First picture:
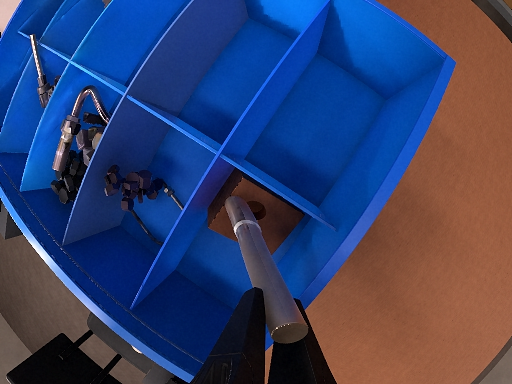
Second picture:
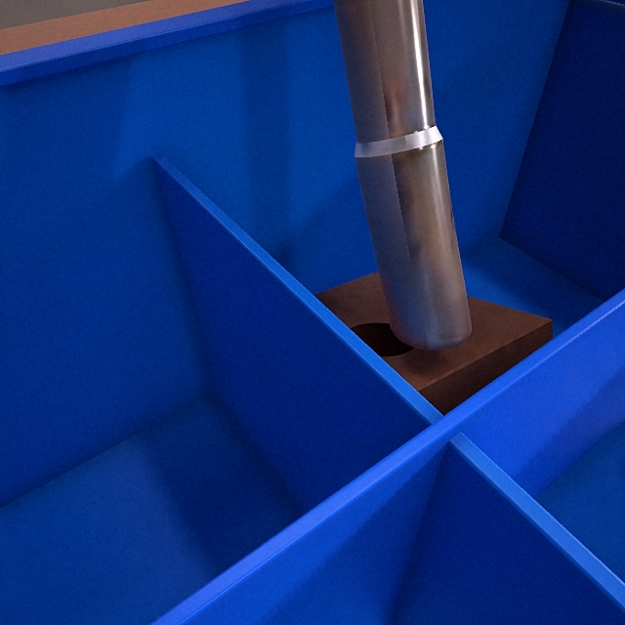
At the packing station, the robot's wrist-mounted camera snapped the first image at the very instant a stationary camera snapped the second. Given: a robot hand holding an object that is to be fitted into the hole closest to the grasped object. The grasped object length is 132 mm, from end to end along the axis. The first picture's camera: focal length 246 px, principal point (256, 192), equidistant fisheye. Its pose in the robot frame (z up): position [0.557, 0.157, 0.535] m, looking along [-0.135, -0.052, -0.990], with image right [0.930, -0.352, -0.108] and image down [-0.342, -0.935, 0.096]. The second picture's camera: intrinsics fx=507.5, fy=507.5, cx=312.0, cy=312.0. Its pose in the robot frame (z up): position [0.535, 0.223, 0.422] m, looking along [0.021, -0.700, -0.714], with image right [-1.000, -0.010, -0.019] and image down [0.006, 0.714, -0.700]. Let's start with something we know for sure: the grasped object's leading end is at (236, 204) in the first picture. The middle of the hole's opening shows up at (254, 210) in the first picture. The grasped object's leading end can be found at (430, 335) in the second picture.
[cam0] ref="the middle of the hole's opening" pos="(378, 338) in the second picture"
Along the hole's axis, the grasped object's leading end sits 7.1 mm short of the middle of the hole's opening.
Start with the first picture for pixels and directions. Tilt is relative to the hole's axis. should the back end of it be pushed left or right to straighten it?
left
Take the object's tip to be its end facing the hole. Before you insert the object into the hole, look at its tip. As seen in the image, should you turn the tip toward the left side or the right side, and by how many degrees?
The right side, 4 degrees
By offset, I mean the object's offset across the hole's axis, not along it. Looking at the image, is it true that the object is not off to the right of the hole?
Yes
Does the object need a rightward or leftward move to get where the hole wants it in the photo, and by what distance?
Rightward, 13.8 mm
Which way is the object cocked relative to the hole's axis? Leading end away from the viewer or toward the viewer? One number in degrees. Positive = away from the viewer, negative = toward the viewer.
1
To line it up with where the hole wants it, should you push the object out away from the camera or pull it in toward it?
Push out
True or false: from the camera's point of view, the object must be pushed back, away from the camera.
True
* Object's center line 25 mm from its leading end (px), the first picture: (241, 217)
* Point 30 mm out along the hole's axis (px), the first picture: (261, 227)
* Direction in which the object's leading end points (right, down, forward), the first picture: [-0.24, -0.37, 0.90]
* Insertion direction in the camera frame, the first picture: [-0.18, -0.40, 0.90]
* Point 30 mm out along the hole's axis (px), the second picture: (364, 233)
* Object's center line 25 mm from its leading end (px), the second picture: (414, 235)
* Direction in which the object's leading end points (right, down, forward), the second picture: [0.23, 0.90, 0.37]
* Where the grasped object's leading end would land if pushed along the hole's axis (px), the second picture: (433, 361)
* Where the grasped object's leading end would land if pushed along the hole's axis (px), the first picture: (235, 200)
